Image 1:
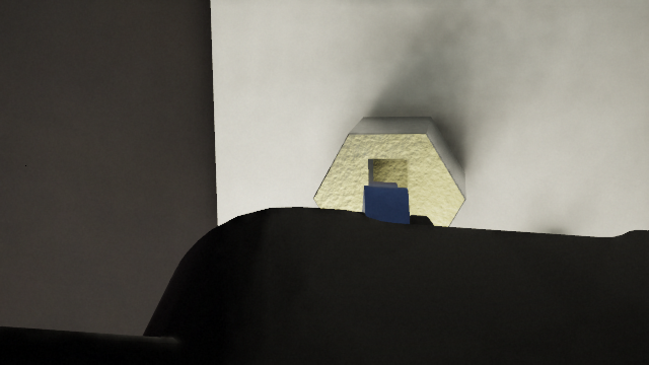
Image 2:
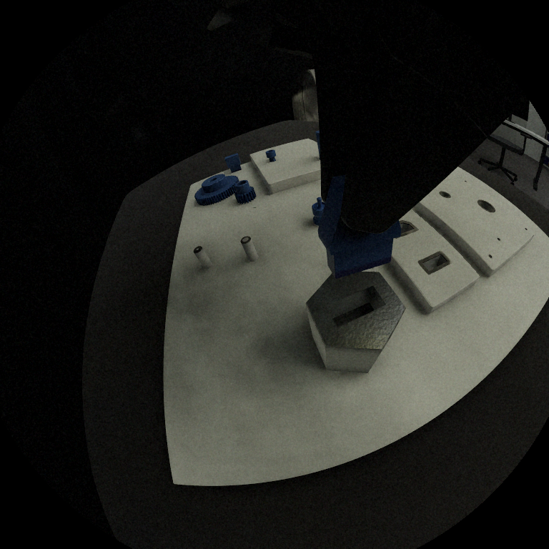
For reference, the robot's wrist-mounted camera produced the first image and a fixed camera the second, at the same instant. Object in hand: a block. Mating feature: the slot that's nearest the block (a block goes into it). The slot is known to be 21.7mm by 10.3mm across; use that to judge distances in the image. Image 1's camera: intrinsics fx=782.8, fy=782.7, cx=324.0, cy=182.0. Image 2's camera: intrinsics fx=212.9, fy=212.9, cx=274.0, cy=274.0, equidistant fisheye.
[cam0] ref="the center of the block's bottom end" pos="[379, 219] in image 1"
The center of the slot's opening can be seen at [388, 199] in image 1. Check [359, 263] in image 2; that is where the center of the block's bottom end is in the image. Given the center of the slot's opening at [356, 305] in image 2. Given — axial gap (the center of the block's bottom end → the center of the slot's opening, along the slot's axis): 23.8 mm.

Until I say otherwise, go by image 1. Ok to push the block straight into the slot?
No. Swing the block's tail end 9° to the left and 2° toward the top of the picture, pivoting on its leading end. Roll it 5° anticlockwise, as seen from its tail end. Shift the block 1 mm toward the bottom of the picture. Then guide it straight in.
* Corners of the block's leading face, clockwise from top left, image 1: [368, 181], [397, 182], [391, 257], [363, 255]
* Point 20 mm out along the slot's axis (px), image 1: [381, 217]
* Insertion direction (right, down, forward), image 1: [0.16, -0.21, 0.96]
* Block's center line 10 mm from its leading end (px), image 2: [360, 234]
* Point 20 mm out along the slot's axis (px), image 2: [360, 271]
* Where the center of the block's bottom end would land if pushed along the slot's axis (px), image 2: [354, 305]
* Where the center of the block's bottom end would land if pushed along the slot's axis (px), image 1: [388, 196]

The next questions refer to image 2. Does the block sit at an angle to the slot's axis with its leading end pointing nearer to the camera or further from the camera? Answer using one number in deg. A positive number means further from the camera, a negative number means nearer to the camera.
-8

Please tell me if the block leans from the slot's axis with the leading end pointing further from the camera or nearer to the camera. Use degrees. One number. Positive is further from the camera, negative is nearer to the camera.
-8

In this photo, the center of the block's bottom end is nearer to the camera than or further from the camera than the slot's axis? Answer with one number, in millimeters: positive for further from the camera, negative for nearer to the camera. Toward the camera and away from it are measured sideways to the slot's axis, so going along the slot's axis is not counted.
0

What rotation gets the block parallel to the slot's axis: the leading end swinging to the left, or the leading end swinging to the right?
Left
